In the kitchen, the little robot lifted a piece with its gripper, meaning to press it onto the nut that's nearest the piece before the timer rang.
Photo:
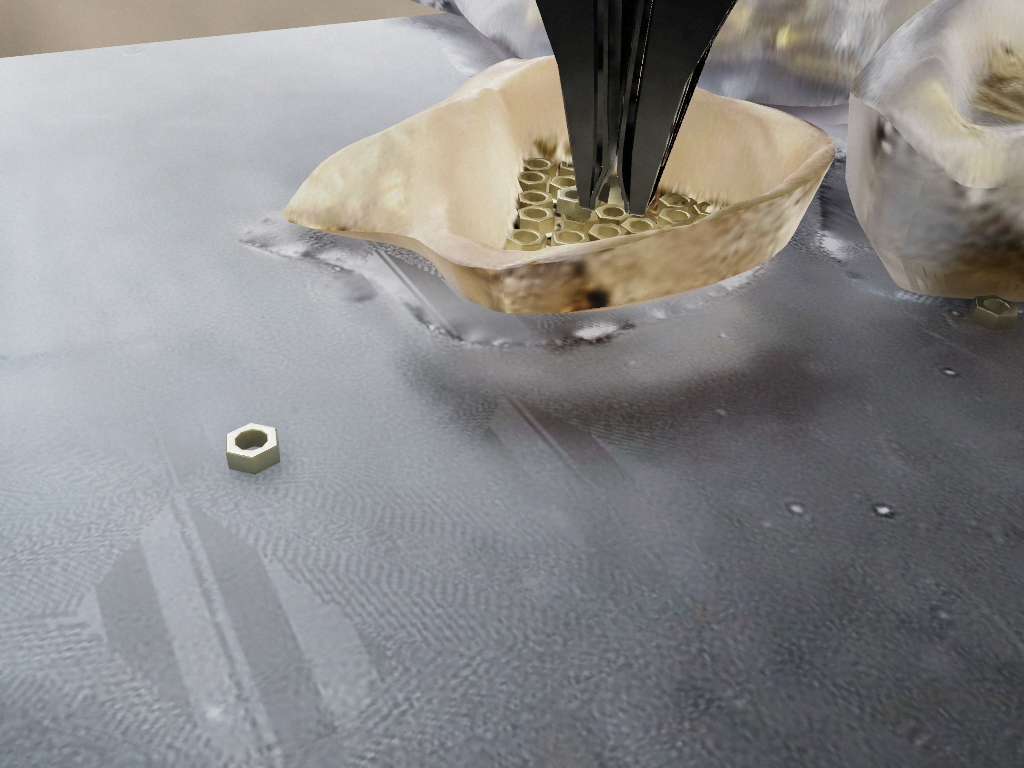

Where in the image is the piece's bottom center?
(612, 197)
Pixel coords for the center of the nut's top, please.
(608, 231)
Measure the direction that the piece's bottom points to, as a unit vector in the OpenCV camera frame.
[-0.09, 0.83, 0.55]
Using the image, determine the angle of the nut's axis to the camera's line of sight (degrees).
64 deg
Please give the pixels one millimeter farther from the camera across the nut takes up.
2.0
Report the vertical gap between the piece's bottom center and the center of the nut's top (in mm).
8.2 mm
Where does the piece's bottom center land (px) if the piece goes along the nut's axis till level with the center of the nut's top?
(608, 231)
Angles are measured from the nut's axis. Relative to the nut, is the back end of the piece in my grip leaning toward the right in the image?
Yes
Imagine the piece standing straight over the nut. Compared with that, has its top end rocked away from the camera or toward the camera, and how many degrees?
Away from the camera, 3 degrees.
